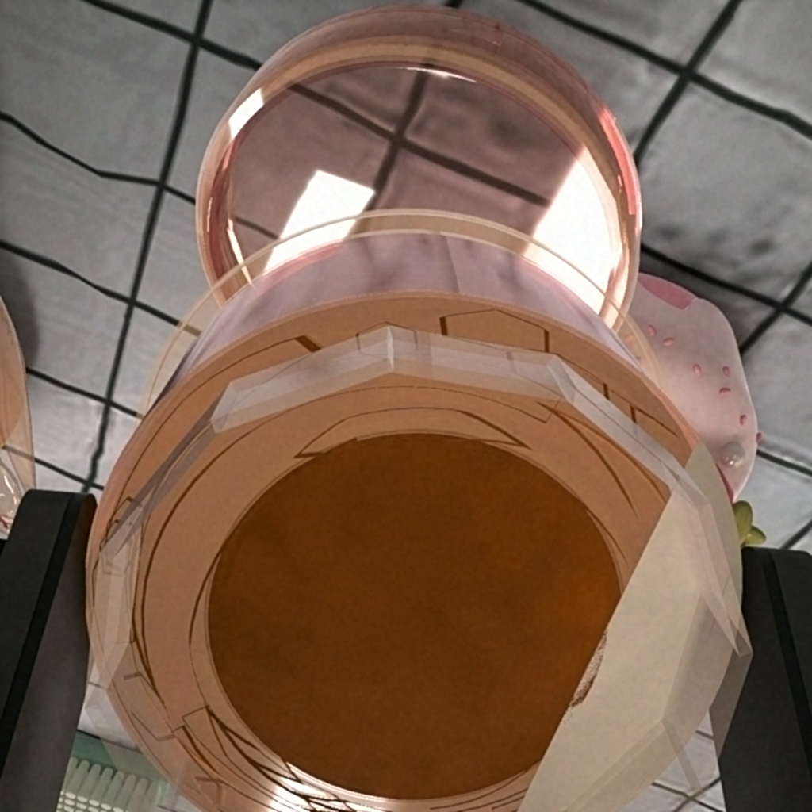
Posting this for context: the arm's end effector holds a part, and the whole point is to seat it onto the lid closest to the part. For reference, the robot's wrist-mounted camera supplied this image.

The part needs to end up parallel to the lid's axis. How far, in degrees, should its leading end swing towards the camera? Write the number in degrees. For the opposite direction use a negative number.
+24.3

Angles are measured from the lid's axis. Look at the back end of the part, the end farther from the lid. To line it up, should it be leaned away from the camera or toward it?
Away

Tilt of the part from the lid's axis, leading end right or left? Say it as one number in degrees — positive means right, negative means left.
-5.6

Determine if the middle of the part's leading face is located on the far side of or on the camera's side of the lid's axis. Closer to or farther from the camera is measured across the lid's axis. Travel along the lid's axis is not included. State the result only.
Far side

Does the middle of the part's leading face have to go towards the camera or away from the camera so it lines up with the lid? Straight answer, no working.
Towards

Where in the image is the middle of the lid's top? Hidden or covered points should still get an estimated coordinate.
(406, 267)

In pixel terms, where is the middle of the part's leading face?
(406, 470)

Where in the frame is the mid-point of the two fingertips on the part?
(418, 542)

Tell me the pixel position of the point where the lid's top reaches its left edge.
(192, 202)

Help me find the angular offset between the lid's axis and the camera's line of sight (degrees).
33.3°

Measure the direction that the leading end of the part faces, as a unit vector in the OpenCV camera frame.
[-0.02, -0.30, 0.95]

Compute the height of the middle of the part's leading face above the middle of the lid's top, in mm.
26.3 mm

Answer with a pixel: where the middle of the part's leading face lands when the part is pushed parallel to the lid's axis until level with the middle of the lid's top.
(432, 371)

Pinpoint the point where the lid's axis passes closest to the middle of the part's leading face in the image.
(374, 361)
